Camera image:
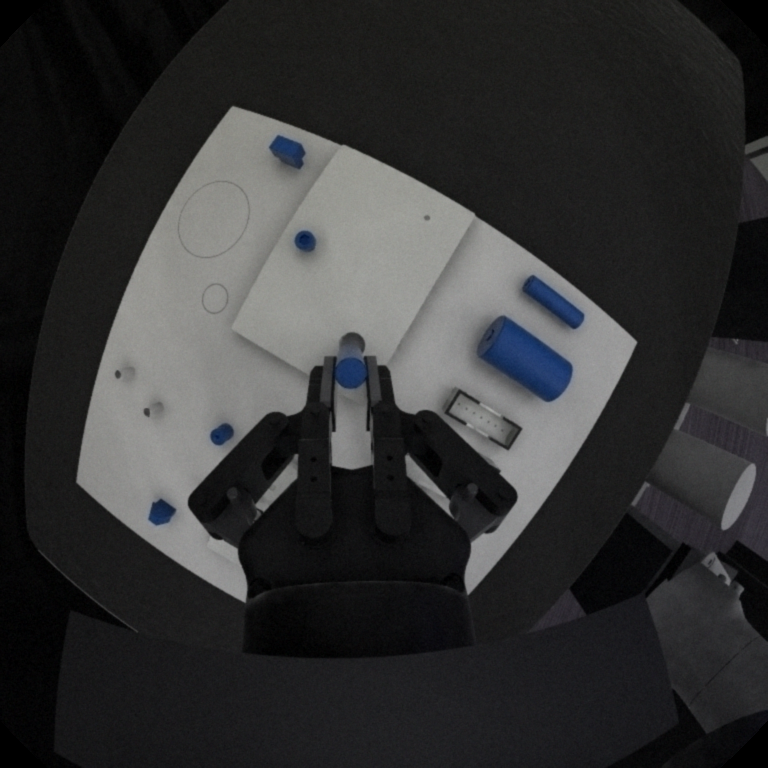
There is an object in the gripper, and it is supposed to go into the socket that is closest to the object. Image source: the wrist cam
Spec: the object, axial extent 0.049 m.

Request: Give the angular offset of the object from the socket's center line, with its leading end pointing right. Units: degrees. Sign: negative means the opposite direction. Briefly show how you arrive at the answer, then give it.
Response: Leading end at (349, 356)
30 mm back along its center line: (350, 366)
If it were straight, that would be at (344, 360)
The difference has a component of 5.7 px right
At about 1.83 px/mm, that's 5.7 / 1.83 = 3.1 mm
Its back end leans asin(3.1 / 30) = 6° that way, so its leading end points left
=> -6
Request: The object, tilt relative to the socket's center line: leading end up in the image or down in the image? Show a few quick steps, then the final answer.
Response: Leading end at (349, 356)
30 mm back along its center line: (350, 366)
If it were straight, that would be at (344, 360)
The difference has a component of 5.4 px down in the image
At about 1.84 px/mm, that's 5.4 / 1.84 = 2.9 mm
Its back end leans asin(2.9 / 30) = 6° that way, so its leading end points up in the image
=> up
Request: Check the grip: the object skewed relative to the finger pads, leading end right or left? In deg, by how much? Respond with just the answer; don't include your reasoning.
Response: 1° left
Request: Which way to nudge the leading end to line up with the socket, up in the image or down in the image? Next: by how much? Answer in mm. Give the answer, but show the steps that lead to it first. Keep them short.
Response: Leading end at (349, 356), socket at (351, 345)
Gap along the axis ≈ 4.4 mm
Pushed straight in, it lands at (350, 355)
Its miss has a component of 10.4 px down in the image
Scale that way ≈ 1.56 px/mm
Offset = 10.4 / 1.56 = 6.7 mm
=> 6.7 mm up
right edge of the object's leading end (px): (362, 356)
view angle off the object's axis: 10°
